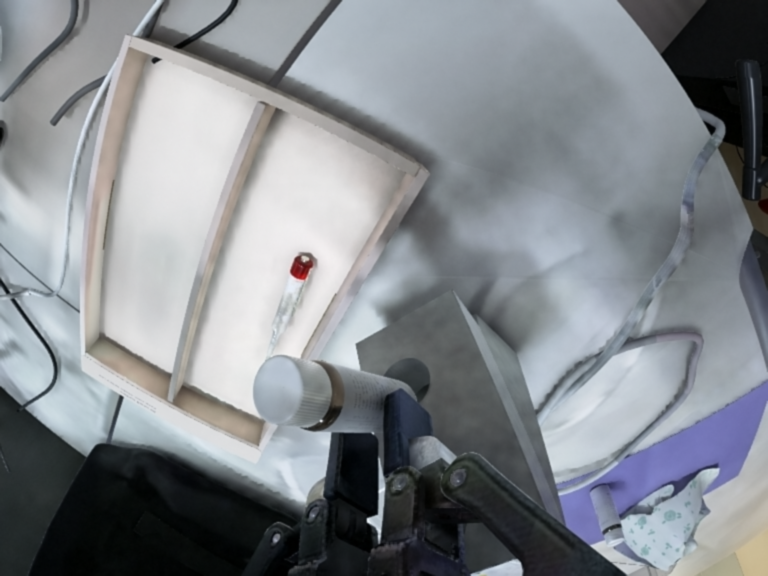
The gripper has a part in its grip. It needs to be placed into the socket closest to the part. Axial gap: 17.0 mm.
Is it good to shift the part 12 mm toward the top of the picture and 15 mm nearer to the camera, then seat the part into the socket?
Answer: Not yet. That move goes the wrong way. Tilt the part's rear end 11° toward the top of the picture and 11° further from the camera, pivoting on its leading end. Move the part 12 mm toward the top of the picture and 15 mm further from the camera. Then push it straight in.

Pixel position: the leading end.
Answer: (395, 406)

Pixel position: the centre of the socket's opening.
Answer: (404, 383)

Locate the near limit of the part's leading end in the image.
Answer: (415, 419)

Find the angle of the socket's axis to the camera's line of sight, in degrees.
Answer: 36

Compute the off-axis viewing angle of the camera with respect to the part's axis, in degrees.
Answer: 27

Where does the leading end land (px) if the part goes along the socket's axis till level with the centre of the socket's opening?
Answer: (412, 416)

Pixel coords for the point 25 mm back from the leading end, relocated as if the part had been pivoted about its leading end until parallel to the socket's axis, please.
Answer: (364, 387)
